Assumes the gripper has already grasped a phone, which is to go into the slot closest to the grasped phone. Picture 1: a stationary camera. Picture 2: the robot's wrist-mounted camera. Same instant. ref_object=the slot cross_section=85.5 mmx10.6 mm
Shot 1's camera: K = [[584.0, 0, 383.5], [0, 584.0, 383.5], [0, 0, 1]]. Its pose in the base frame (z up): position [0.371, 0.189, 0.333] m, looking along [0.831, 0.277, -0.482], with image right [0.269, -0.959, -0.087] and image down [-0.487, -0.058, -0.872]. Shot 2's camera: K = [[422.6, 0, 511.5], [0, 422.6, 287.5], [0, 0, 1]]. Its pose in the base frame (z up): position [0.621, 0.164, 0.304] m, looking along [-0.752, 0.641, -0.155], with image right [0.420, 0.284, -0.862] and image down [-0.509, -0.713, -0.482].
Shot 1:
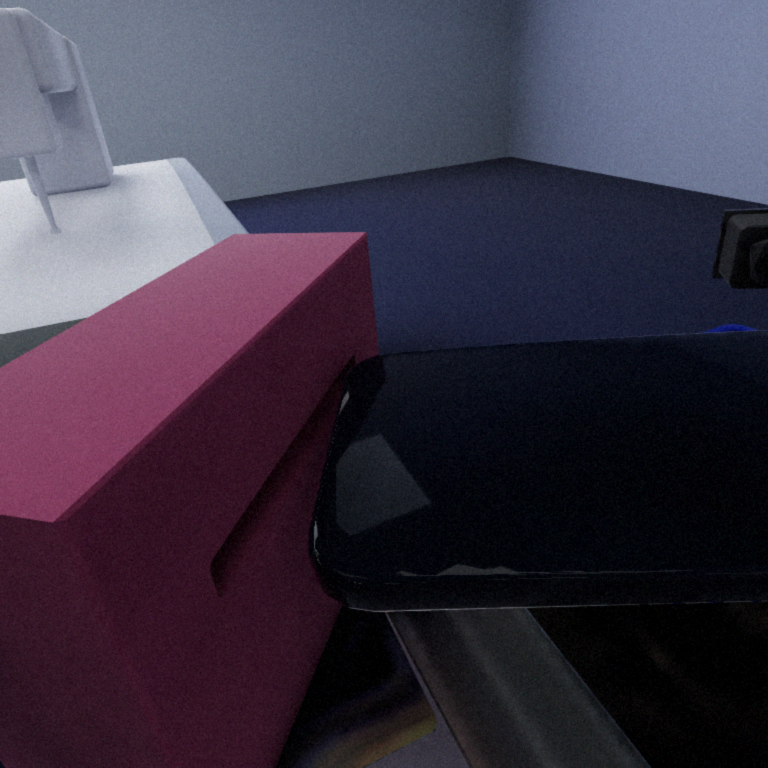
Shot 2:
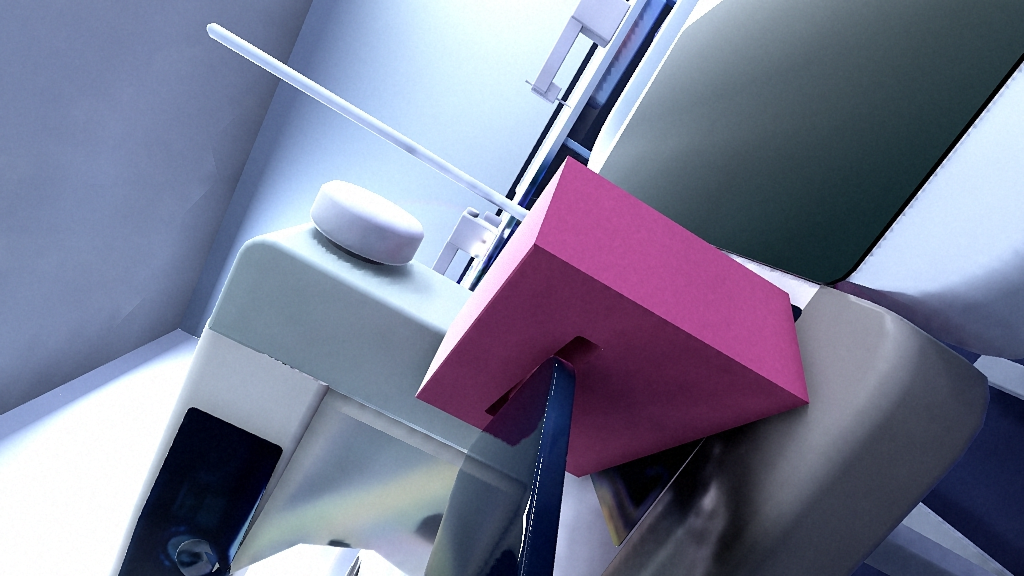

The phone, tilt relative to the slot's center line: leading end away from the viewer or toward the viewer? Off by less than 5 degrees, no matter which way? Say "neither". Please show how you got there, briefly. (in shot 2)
If it were straight, the phone would be seen about 65° from end-on
It's seen about 53° from end-on
Its back end leans 65 - 53 = 12° toward the viewer, so its leading end points away from the viewer
So: Away

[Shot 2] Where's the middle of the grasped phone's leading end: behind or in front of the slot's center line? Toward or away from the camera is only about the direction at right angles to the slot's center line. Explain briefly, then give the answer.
Shot 2: leading end at (514, 406), slot at (532, 385)
Shot 1: leading end at (330, 452), slot at (302, 448)
Let g be the gap along the axis, d the offset away from shot 2's camera, and s the offset to the right in shot 2
s ≈ -4.5 mm
In shot 2 it looks 9.8 mm out along the axis: 0.88 g + 0.48 d + 0.01 s = 9.8
In shot 1 it looks 0.2 mm across the axis (down is positive): 0.83 d + 0.55 s = 0.2
Solving: g = 9.4 mm, d = 3.2 mm
So: Behind

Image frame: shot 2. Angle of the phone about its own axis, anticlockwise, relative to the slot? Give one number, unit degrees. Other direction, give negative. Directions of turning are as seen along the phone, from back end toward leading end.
1

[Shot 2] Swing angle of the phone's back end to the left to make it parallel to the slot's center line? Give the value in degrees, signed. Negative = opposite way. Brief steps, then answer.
Leading end at (514, 406)
50 mm back along its center line: (481, 539)
If it were straight, that would be at (470, 546)
The difference has a component of 9.1 px to the right
At about 3.24 px/mm, that's 9.1 / 3.24 = 2.8 mm
Its back end leans asin(2.8 / 50) = 3° that way, so its leading end points to the left
So: 3
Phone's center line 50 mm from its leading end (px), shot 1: (550, 442)
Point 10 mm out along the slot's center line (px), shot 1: (340, 452)
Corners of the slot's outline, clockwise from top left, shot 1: (354, 352), (358, 382), (220, 602), (207, 562)
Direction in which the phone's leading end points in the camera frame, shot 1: [-0.99, 0.06, 0.10]
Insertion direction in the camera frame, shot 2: [0.28, -0.71, 0.64]
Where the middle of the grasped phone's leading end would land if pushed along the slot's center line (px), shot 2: (520, 385)
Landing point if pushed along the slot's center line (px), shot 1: (293, 448)

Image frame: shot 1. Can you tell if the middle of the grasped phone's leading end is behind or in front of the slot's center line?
In front
